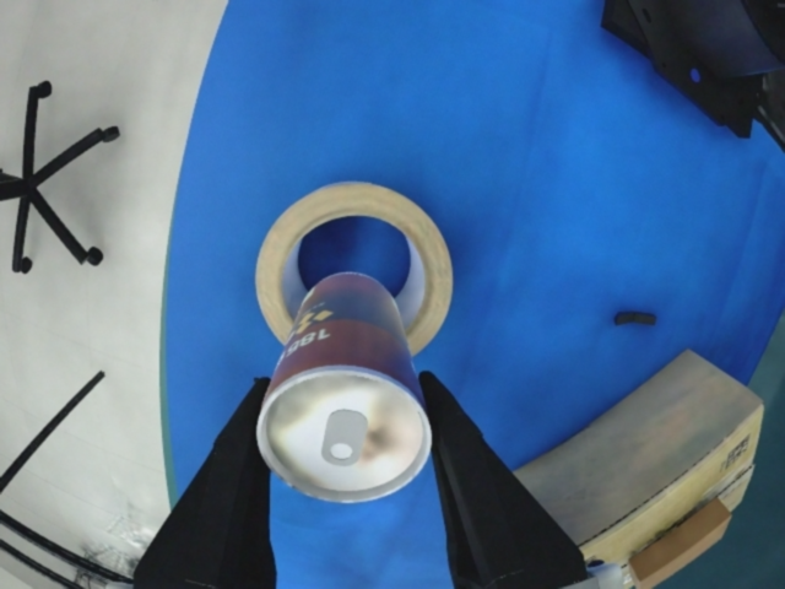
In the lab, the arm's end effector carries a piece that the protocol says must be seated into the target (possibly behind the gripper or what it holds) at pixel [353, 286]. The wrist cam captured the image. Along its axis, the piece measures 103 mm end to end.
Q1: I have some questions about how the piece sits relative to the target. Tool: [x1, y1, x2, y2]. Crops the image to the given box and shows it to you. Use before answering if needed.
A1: [150, 90, 540, 480]
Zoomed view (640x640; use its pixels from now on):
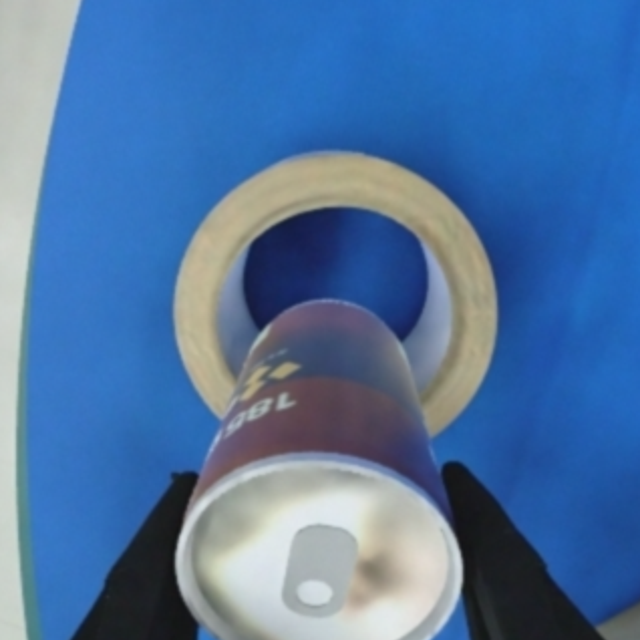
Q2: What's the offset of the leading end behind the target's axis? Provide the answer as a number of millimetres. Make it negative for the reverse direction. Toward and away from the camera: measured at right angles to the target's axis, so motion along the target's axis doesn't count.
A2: +16
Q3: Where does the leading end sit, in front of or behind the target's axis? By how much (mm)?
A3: Behind, 16 mm
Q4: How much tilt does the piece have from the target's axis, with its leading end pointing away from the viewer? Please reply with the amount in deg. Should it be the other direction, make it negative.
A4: +1
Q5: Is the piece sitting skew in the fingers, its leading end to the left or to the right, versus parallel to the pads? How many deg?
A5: 0°
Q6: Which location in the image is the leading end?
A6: (328, 374)
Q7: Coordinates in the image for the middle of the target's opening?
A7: (333, 323)
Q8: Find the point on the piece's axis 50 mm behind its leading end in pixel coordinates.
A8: (324, 446)
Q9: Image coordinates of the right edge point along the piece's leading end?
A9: (405, 376)
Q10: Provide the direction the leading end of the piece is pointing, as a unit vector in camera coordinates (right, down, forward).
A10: [-0.09, -0.30, 0.95]
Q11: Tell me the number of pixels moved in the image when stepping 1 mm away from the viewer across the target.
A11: 3.0
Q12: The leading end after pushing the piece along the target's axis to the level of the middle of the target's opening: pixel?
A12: (328, 369)
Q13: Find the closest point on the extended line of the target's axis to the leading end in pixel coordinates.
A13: (333, 327)
